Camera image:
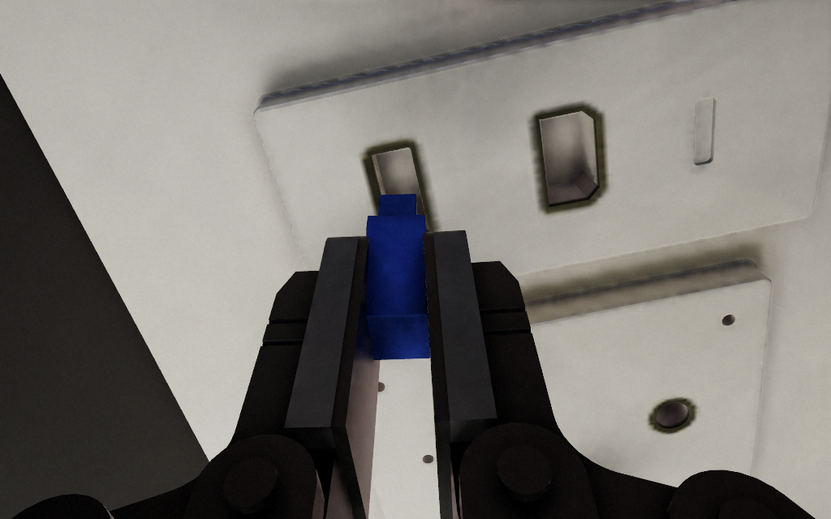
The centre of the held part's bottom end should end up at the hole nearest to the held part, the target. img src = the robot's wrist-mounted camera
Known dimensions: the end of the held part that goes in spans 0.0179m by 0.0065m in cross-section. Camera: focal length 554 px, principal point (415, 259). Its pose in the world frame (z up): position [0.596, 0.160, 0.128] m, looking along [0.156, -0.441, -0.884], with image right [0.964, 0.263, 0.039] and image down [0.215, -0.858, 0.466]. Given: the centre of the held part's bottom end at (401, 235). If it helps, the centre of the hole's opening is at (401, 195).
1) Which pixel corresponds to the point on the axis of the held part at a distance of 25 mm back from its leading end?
(399, 332)

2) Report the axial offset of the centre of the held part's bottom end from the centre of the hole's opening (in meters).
0.020 m

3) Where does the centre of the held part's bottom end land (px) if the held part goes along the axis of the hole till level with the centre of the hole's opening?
(400, 194)

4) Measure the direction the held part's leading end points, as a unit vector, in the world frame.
[-0.02, 0.18, -0.98]

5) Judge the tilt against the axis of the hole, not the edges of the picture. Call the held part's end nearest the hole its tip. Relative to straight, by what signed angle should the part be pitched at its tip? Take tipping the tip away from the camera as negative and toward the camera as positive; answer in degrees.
-10°

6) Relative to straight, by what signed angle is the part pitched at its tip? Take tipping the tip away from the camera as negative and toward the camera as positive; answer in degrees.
+10°

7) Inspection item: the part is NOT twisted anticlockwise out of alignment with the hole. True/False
True

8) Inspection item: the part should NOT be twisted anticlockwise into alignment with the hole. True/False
False

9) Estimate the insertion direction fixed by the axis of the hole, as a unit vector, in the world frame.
[0.00, 0.00, -1.00]

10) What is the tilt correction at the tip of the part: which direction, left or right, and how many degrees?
Left, 2°

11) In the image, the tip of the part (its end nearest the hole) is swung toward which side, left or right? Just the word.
right

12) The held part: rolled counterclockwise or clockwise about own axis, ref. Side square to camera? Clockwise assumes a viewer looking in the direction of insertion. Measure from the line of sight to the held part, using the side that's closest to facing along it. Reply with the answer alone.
counterclockwise
